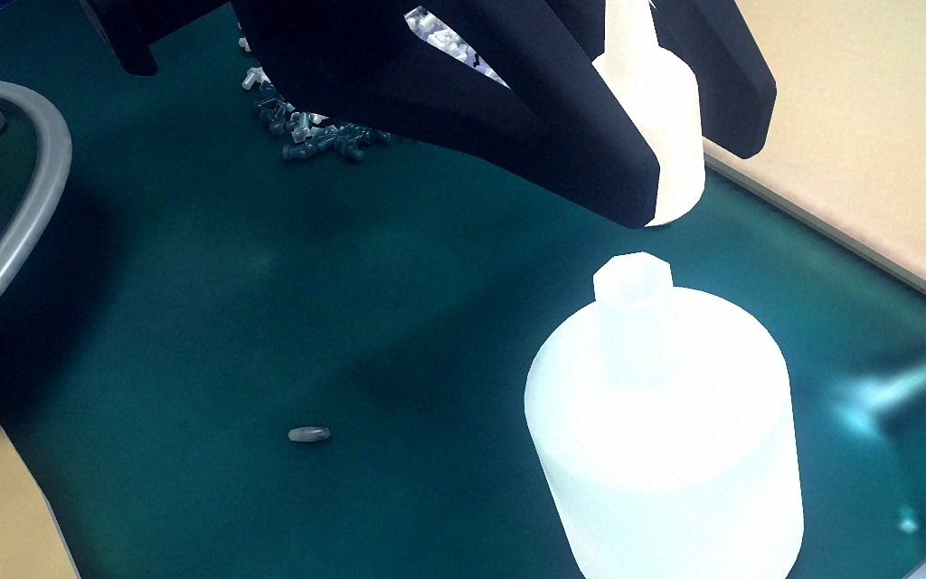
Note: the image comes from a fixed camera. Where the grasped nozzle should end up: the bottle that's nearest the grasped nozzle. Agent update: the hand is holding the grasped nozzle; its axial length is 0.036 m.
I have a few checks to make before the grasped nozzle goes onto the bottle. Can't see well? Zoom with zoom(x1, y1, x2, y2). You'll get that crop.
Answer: zoom(370, 0, 860, 490)
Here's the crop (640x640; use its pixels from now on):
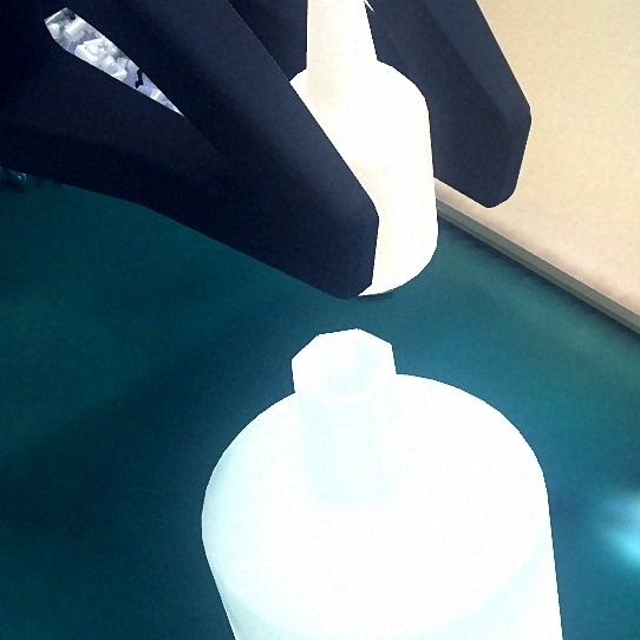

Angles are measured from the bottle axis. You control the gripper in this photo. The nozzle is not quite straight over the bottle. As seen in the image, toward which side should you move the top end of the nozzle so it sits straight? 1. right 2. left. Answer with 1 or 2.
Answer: 2

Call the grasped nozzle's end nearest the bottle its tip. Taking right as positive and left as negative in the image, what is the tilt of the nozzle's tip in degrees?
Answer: -4°

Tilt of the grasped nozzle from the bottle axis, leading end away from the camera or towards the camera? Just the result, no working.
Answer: away

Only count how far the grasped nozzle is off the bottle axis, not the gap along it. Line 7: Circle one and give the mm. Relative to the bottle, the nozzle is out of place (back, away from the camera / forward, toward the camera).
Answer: Forward, toward the camera, 1 mm

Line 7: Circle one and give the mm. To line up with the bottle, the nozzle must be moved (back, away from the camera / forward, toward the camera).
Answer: Back, away from the camera, 1 mm

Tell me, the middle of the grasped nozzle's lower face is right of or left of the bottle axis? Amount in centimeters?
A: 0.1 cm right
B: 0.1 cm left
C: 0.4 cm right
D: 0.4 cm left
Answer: C
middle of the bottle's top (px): (343, 366)
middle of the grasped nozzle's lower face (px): (359, 236)
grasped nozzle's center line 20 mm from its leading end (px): (351, 103)
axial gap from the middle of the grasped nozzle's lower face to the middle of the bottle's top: 2.1 cm
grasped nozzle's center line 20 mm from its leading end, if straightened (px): (336, 89)
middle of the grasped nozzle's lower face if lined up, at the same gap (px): (320, 236)
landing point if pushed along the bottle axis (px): (380, 367)
